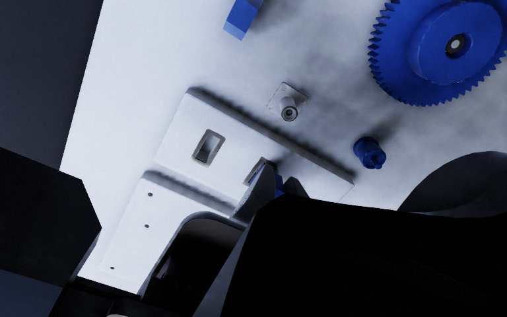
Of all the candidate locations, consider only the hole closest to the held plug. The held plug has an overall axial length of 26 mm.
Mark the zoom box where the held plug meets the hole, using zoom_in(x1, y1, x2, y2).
zoom_in(220, 140, 320, 240)
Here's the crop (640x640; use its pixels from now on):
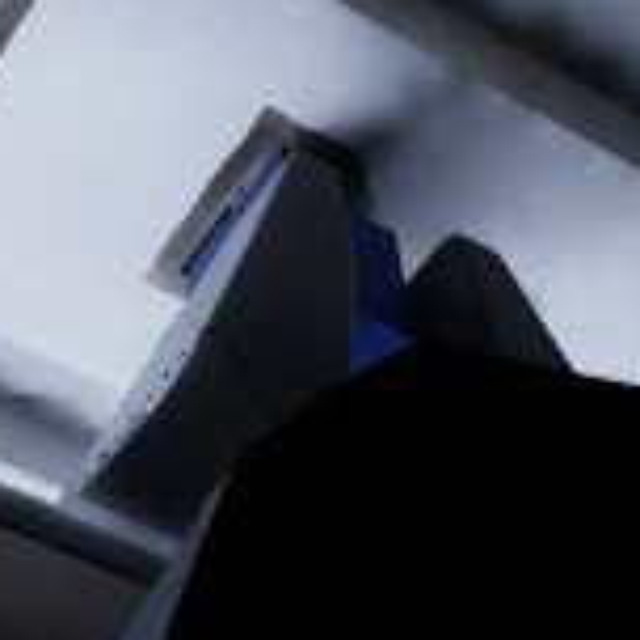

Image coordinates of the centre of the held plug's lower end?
(269, 226)

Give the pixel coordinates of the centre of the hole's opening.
(269, 228)

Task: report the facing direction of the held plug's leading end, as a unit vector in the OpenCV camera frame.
[-0.01, -0.48, 0.88]

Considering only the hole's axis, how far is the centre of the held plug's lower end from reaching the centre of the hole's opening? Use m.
0.0024 m

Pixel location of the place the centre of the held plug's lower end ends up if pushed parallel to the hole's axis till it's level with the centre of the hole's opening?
(268, 211)

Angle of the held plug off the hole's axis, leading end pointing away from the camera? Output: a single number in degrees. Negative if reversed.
3

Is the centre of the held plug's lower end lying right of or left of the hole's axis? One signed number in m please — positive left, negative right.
0.0000

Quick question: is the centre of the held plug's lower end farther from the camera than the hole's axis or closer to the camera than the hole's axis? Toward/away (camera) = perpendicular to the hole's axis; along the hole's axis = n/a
Closer

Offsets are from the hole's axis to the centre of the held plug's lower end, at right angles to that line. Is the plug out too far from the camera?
No

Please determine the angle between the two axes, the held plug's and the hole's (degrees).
4
